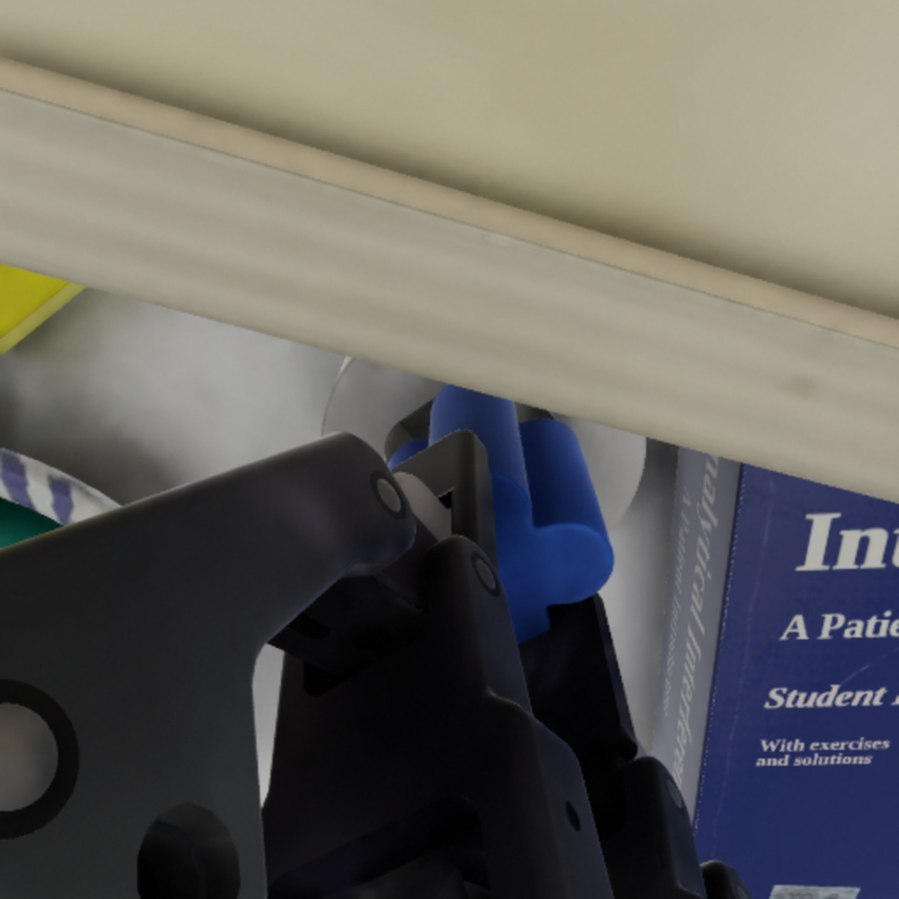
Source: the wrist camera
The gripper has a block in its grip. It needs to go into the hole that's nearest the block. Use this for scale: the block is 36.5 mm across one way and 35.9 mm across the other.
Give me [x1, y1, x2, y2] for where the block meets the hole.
[340, 260, 670, 590]
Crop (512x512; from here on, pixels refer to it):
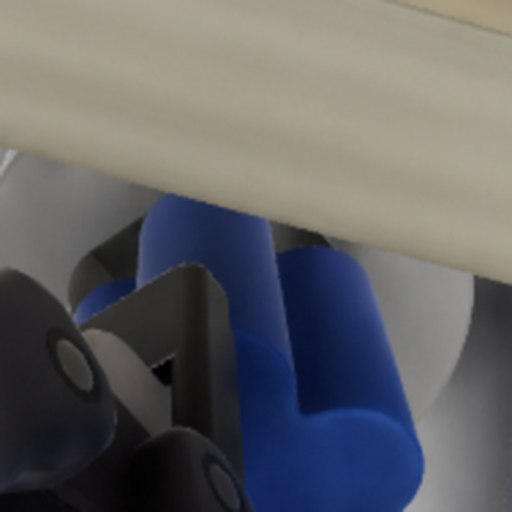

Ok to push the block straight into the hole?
No. Turn the block 19° clockwise, as seen from its back end. Then slide it straight in.

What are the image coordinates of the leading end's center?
(220, 315)

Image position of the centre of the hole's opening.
(219, 307)

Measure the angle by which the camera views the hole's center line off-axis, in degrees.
28

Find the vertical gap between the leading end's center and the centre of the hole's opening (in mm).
3.3

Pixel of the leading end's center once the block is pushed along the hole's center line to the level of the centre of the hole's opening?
(220, 304)
